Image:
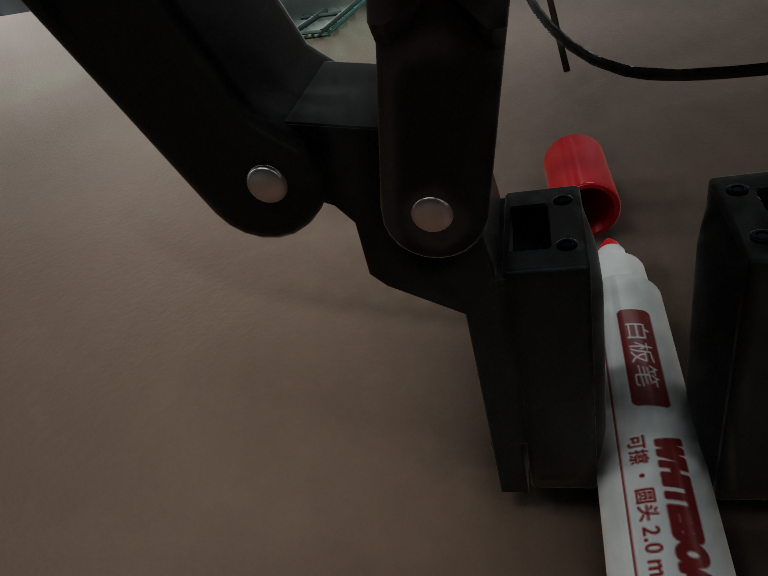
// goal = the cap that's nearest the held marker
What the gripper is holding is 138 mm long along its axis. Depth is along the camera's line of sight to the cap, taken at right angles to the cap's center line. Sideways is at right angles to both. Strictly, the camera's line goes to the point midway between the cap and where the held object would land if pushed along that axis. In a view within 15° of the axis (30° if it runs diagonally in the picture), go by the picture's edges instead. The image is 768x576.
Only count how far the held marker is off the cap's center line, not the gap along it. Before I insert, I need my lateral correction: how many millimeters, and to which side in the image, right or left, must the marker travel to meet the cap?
3.0 mm, left
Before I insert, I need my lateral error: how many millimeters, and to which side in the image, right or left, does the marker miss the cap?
3.0 mm, right
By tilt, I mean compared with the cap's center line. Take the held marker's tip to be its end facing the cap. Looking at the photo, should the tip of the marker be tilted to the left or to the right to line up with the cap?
To the left.
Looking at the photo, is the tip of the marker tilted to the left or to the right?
To the right.
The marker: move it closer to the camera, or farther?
Closer
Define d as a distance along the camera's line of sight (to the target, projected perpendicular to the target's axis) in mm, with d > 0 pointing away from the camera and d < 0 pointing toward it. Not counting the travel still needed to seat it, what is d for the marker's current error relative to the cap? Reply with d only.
2.4
